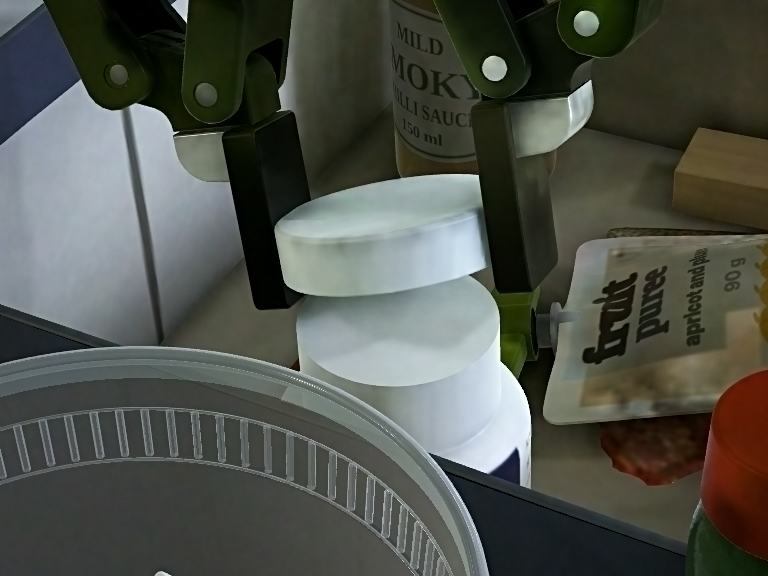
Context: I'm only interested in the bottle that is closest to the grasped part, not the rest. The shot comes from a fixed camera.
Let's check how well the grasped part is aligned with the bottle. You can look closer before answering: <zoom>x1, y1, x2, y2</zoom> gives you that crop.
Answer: <zoom>220, 80, 590, 450</zoom>
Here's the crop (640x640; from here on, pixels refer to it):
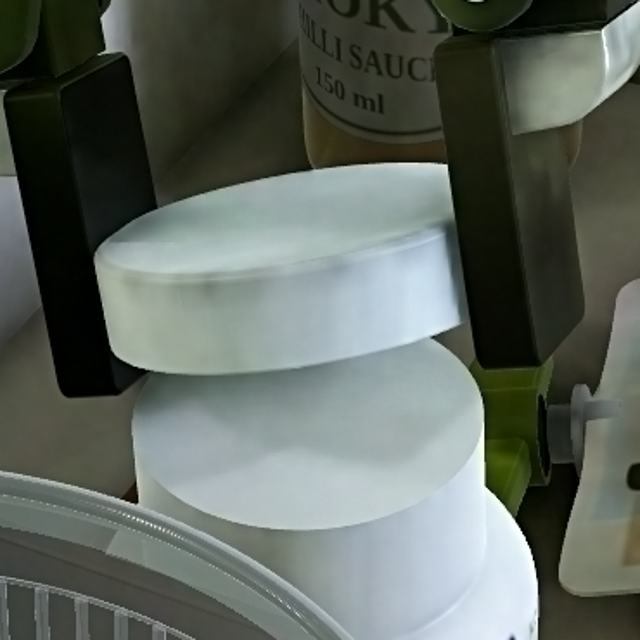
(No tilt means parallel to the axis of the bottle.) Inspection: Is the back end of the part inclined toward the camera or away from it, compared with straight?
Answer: The back end is inclined 22° away from the camera.
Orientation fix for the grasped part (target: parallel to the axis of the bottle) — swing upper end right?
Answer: yes
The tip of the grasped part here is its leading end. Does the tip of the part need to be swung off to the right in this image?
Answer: No.
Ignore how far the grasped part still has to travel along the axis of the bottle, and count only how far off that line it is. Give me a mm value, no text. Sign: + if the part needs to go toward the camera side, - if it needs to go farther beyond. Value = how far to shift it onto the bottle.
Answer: 4.6
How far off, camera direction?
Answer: 4.6 mm too far from the camera.
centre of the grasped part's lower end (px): (311, 311)
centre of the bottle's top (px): (307, 415)
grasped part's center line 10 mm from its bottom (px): (296, 228)
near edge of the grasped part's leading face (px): (304, 368)
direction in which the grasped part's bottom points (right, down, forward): [0.17, 0.95, 0.27]
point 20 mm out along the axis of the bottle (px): (300, 275)
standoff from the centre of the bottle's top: 11.5 mm
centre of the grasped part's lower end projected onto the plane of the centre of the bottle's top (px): (314, 390)
